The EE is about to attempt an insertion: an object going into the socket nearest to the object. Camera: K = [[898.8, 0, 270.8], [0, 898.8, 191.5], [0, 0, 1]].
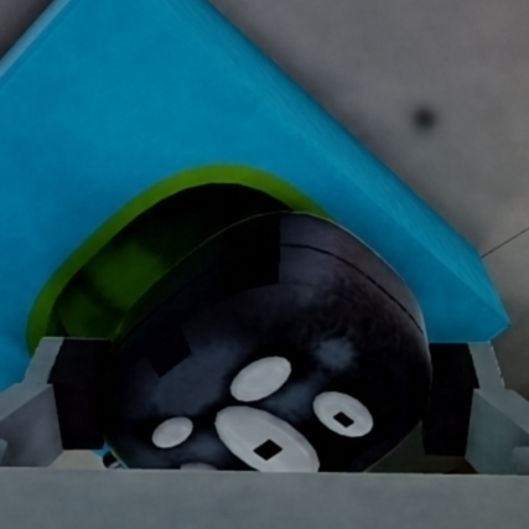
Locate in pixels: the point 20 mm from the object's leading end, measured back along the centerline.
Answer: (262, 399)
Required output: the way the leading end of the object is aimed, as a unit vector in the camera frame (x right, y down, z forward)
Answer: [0.02, -0.52, 0.85]
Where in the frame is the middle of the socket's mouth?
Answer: (201, 321)
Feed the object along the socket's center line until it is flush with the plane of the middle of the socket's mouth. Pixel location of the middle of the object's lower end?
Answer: (264, 322)
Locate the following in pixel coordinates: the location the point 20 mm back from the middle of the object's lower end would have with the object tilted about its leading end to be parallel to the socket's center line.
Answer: (269, 396)
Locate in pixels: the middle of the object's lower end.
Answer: (265, 334)
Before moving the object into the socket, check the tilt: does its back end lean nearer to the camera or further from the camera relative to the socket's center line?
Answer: further
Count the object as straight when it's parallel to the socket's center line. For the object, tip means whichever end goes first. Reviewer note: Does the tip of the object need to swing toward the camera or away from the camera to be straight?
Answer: The tip needs to swing 3° away from the camera.
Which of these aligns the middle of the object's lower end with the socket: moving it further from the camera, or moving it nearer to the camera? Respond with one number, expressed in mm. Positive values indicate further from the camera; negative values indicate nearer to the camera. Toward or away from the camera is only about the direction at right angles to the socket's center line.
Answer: -0.5
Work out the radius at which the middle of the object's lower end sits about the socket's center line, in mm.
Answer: 14.0
